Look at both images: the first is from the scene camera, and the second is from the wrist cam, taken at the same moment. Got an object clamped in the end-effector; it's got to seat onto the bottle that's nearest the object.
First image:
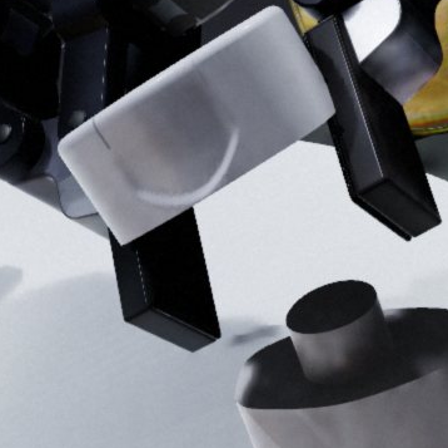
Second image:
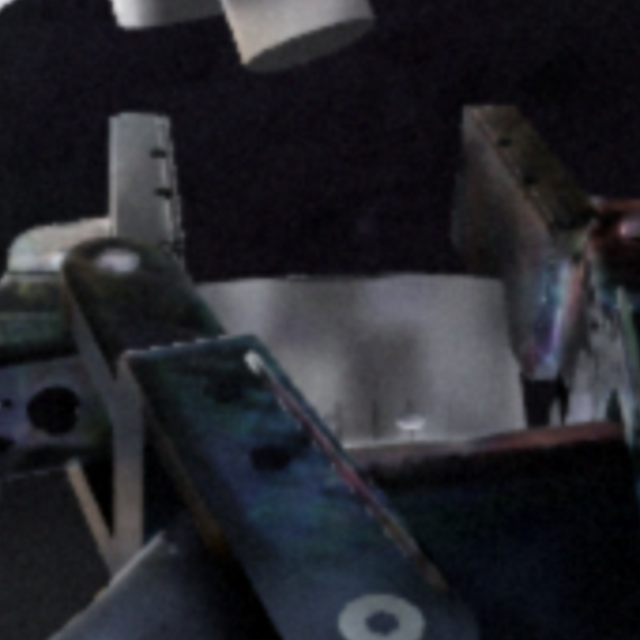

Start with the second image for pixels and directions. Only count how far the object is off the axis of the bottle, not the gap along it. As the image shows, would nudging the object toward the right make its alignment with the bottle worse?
No
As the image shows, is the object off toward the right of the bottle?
No
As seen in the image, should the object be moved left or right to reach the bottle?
Right
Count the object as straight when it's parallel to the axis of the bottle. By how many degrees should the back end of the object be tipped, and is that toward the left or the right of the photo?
14.4°, toward the right.
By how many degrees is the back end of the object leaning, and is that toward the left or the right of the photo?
14.4°, toward the left.
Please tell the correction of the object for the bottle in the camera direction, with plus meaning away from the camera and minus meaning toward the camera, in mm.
-3.2 mm
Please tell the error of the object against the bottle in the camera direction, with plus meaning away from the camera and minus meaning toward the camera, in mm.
+3.2 mm
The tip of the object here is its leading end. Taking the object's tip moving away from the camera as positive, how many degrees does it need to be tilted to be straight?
-15.6°
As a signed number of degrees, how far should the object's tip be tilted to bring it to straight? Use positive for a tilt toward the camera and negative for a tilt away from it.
+15.6°
